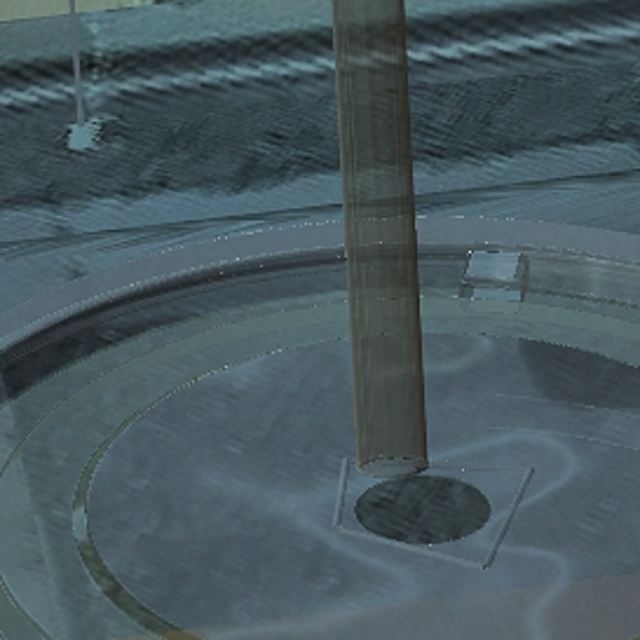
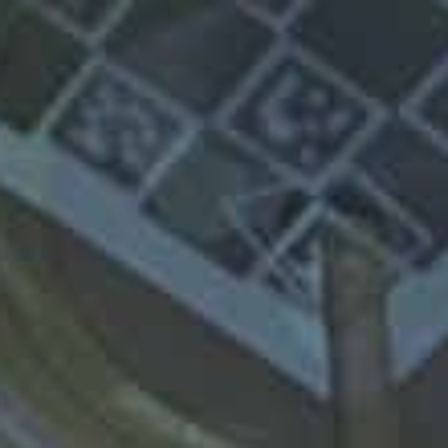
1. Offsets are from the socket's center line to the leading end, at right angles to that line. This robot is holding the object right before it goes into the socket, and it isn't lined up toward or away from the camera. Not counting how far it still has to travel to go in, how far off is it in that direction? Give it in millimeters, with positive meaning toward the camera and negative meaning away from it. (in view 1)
-1.4 mm
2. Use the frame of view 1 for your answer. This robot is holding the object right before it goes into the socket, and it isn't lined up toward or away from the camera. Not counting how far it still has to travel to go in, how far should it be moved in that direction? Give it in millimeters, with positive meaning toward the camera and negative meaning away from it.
+1.4 mm
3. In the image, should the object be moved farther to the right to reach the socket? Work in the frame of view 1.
Yes
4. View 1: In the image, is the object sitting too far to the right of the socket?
No
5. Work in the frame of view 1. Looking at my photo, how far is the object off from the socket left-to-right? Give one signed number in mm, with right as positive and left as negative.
-3.9 mm
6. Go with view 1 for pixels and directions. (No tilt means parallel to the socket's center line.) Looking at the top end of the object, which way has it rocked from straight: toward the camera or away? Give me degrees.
Away from the camera, 14°
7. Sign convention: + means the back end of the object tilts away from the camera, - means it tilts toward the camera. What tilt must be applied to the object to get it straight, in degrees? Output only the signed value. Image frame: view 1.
-14
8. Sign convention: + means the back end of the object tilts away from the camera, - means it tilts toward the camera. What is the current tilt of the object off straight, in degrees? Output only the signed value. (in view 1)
+14
